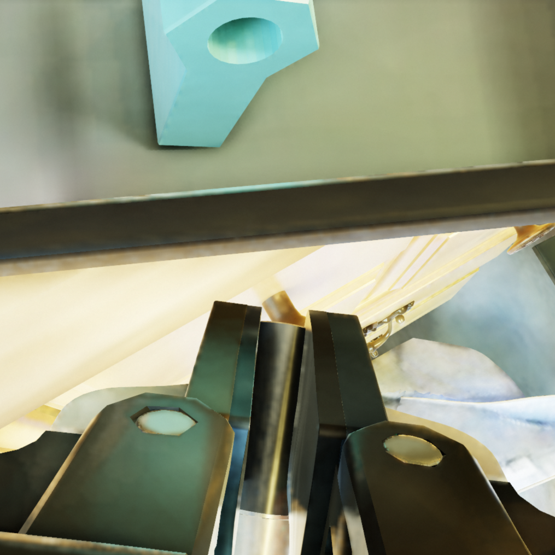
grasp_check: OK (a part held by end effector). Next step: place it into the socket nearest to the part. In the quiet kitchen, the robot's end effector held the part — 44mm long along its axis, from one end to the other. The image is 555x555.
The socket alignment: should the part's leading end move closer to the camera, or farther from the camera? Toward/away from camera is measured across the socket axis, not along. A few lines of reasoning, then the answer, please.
Leading end at (283, 327), socket at (245, 41)
Gap along the axis ≈ 46.8 mm
Pushed straight in, it lands at (243, 27)
Its miss has a component of 14.4 px closer to the camera
Scale that way ≈ 3.68 px/mm
Offset = 14.4 / 3.68 = 3.9 mm
=> Farther

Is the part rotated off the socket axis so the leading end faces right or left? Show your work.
Leading end at (283, 327)
30 mm back along its center line: (254, 539)
If it were straight, that would be at (311, 539)
The difference has a component of 56.9 px left
At about 7.25 px/mm, that's 56.9 / 7.25 = 7.8 mm
Its back end leans asin(7.8 / 30) = 15° that way, so its leading end points right
=> Right

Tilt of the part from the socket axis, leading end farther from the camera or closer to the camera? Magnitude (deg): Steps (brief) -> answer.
If it were straight, the part would be seen about 80° from end-on
It's seen about 81° from end-on
Its back end leans 81 - 80 = 1° farther from the camera, so its leading end points closer to the camera
=> 1° closer
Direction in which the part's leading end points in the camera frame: [0.13, -0.98, 0.12]
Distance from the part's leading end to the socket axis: 3.9 mm
